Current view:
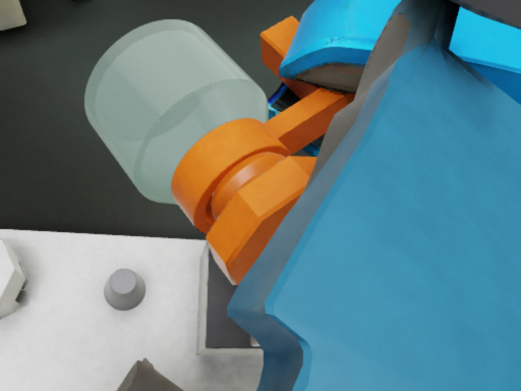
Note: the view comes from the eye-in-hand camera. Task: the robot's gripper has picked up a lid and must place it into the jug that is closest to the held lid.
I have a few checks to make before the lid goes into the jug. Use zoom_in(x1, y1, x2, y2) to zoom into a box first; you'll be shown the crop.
zoom_in(160, 100, 320, 260)
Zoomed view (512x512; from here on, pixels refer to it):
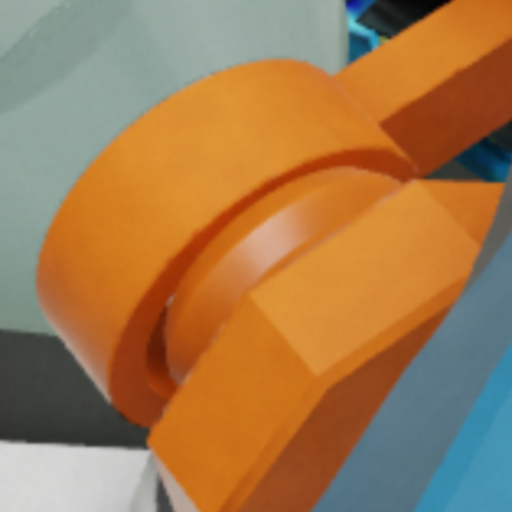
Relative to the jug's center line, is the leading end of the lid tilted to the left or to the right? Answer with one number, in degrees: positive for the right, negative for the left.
0
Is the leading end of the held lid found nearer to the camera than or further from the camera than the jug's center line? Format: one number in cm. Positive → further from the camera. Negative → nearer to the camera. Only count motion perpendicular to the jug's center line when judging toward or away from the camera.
-0.5
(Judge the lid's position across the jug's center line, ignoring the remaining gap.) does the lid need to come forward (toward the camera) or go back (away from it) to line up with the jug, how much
back, 5 mm
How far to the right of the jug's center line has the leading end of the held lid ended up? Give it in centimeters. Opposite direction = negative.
0.2
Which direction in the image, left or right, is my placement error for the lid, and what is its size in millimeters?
Right, 2 mm
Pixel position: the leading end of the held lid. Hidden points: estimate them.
(277, 269)
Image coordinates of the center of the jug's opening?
(272, 295)
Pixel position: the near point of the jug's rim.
(223, 238)
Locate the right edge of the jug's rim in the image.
(388, 196)
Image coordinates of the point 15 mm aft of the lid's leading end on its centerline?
(366, 374)
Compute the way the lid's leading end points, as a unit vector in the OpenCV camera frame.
[-0.59, -0.69, 0.43]
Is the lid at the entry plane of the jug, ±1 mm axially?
yes
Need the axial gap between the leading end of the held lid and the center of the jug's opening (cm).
0.1 cm
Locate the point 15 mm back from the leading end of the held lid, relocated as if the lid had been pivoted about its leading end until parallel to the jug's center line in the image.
(367, 373)
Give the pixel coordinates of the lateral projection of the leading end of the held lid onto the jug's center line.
(275, 298)
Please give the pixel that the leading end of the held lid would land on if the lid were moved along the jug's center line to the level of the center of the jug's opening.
(274, 266)
